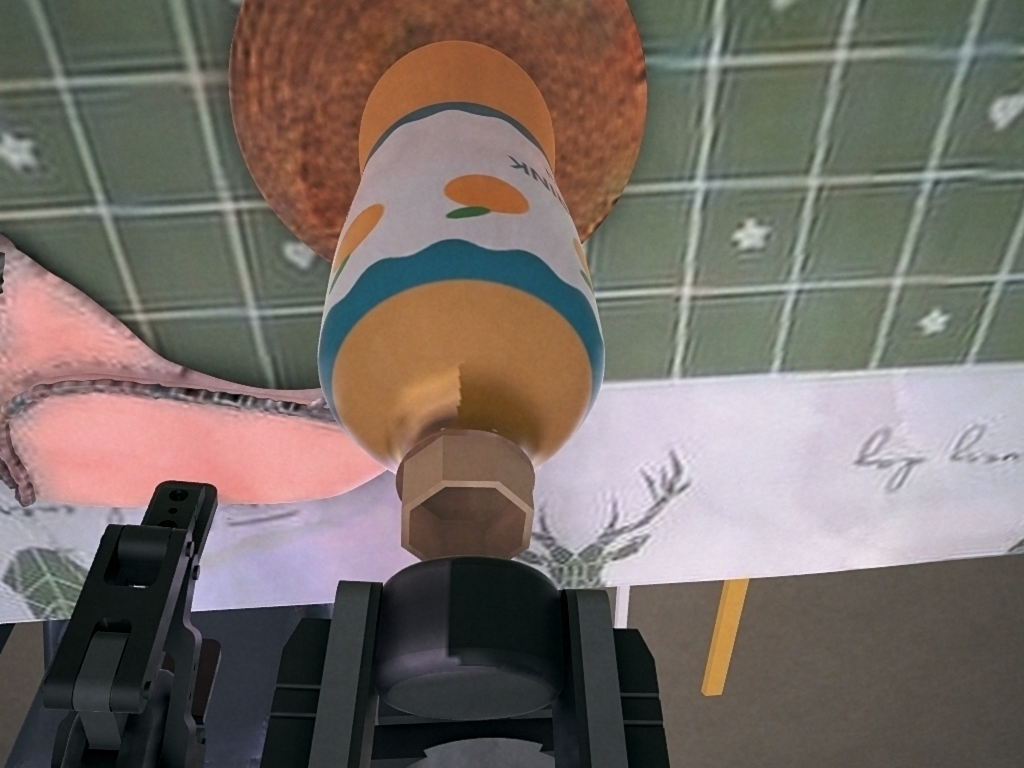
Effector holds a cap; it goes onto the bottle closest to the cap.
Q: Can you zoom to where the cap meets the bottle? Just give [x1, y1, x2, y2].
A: [260, 408, 620, 768]
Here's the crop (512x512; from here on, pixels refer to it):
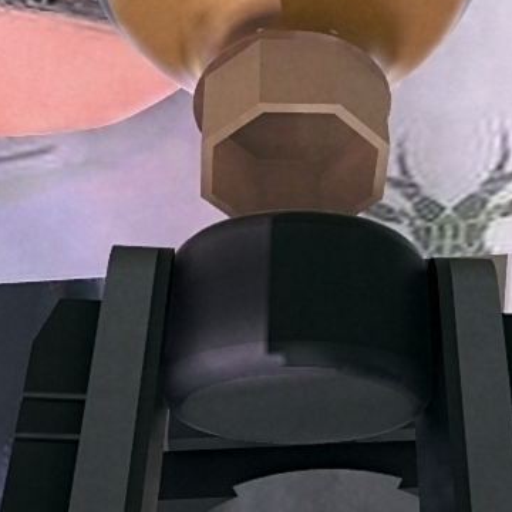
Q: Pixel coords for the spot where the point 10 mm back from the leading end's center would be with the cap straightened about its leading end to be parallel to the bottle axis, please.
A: (301, 330)
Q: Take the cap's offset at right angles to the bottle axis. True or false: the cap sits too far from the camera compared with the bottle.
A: True
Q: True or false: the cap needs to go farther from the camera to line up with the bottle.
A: False
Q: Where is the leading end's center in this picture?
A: (299, 257)
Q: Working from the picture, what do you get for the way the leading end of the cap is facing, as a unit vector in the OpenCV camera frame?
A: [-0.01, -0.80, 0.61]
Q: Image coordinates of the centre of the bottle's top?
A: (293, 172)
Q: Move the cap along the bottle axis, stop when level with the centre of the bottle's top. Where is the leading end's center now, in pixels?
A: (297, 187)
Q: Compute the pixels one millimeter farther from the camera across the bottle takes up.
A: 5.6
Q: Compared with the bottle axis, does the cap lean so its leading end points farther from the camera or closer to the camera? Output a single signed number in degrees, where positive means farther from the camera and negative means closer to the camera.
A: -15
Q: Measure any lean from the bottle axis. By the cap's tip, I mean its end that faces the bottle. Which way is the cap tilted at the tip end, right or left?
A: Right
